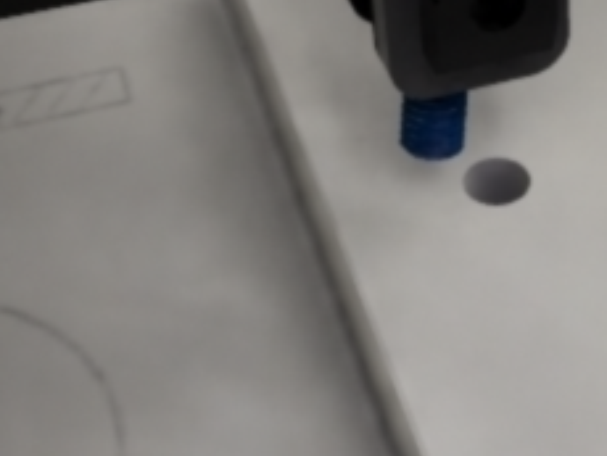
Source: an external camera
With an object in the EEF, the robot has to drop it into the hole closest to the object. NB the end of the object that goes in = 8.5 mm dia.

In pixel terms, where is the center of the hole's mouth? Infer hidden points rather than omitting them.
[496, 180]
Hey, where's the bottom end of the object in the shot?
[431, 144]
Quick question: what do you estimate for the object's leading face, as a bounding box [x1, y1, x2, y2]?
[399, 127, 463, 161]
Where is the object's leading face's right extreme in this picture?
[464, 145]
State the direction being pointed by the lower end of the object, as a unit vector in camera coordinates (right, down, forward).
[-0.09, 0.88, 0.47]
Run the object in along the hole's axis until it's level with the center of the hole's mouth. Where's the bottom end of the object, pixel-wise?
[434, 197]
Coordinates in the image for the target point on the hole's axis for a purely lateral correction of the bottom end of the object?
[495, 128]
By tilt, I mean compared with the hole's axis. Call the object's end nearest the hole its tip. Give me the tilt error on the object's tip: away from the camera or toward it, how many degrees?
Toward the camera, 11°
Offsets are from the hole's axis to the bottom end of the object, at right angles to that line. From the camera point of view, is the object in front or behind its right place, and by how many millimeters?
In front, 2.8 mm
